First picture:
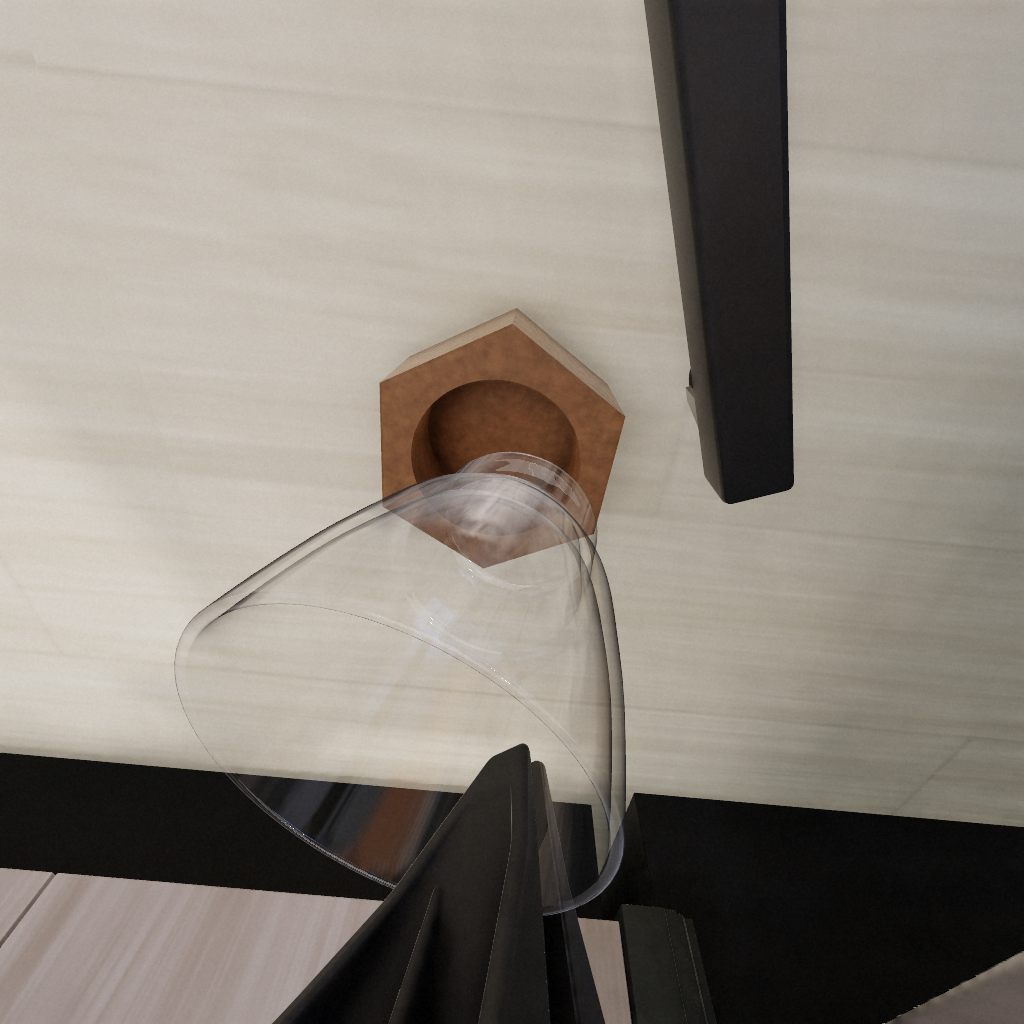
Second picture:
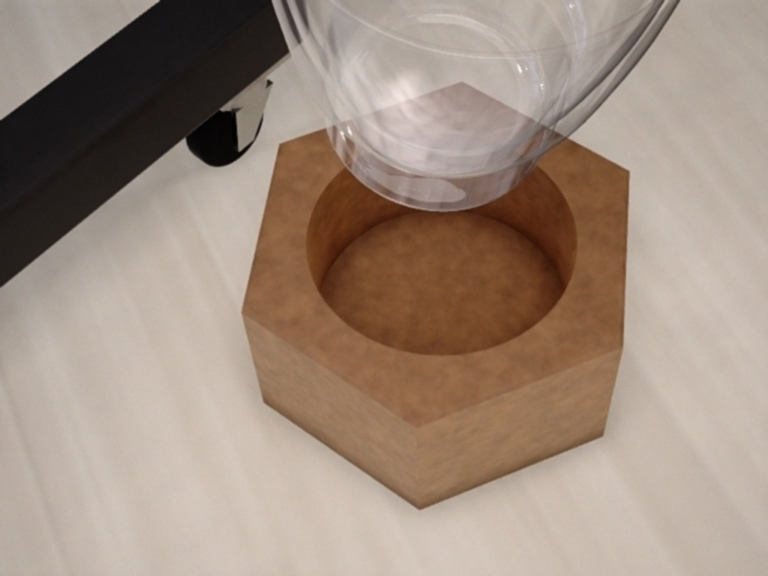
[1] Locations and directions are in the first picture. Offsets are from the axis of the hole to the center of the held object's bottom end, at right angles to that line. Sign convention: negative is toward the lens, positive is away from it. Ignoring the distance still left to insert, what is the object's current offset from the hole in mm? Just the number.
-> 4.8

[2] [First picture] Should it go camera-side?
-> Yes.

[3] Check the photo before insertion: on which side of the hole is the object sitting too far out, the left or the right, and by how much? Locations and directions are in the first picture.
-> The right, 12.2 mm

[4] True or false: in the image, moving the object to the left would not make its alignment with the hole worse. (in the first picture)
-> True

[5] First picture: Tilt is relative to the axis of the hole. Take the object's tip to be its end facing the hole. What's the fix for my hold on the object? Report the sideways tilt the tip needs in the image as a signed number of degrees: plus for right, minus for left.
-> -13°

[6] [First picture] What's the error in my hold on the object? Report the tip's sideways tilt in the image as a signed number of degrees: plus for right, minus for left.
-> 13°

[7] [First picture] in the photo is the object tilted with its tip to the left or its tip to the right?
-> right
